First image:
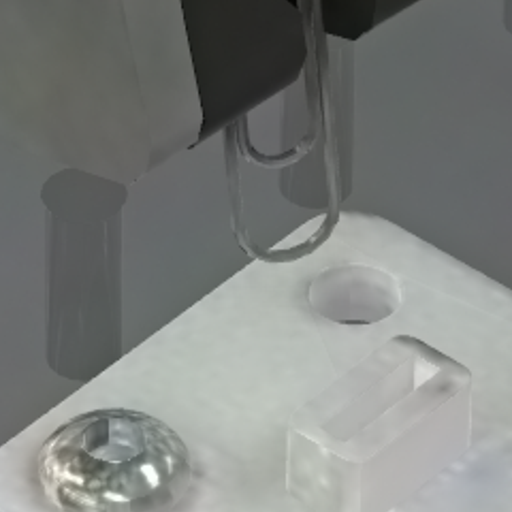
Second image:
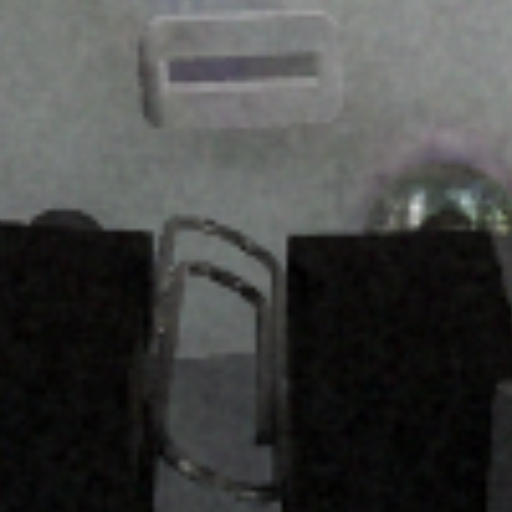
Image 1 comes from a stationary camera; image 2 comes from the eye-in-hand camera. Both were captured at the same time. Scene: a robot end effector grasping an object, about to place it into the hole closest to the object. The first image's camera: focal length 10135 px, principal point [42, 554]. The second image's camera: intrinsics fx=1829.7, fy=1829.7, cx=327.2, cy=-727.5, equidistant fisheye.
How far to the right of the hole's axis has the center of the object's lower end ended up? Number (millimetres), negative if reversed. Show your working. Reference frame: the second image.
Leading end at [226, 231], hole at [240, 73]
Gap along the axis ≈ 5.9 mm
Pushed straight in, it lands at [228, 213]
Its miss has a component of 11.8 px to the left
Scale that way ≈ 16.23 px/mm
Offset = 11.8 / 16.23 = 0.7 mm
Answer: -0.7
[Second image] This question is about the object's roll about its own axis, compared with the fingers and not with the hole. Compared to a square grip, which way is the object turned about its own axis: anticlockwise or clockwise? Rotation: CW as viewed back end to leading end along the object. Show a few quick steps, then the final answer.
Across its leading end, its midline runs from [181, 211] to [270, 251]
Square in the fingers, that would run from [177, 230] to [275, 232]
So it's rolled about 25° clockwise
Answer: clockwise
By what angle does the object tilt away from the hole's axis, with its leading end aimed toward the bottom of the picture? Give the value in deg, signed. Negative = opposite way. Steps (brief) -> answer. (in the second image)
Leading end at [226, 231]
30 mm back along its center line: [210, 439]
If it were straight, that would be at [211, 359]
The difference has a component of 81.4 px toward the bottom of the picture
At about 21.04 px/mm, that's 81.4 / 21.04 = 3.9 mm
Its back end leans asin(3.9 / 30) = 7° that way, so its leading end points toward the top of the picture
Answer: -7
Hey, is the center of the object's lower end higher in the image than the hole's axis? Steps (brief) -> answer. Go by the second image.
Leading end at [226, 231], hole at [240, 73]
Gap along the axis ≈ 5.9 mm
Pushed straight in, it lands at [228, 213]
Its miss has a component of 140.3 px toward the bottom of the picture
Scale that way ≈ 15.46 px/mm
Offset = 140.3 / 15.46 = 9.1 mm
Answer: no
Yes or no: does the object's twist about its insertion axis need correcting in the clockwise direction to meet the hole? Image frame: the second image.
No
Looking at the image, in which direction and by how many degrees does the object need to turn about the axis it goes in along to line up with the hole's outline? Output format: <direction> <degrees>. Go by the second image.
counterclockwise 30
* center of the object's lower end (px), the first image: [291, 260]
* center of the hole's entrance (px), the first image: [380, 396]
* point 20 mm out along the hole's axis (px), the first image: [386, 165]
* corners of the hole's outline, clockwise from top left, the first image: [319, 425], [414, 353], [440, 368], [345, 441]
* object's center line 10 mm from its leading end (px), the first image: [279, 136]
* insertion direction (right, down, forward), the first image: [0.00, 0.74, 0.67]
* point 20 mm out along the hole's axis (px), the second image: [234, 114]
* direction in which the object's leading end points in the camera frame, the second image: [-0.03, 0.20, 0.98]
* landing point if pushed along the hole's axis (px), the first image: [289, 327]
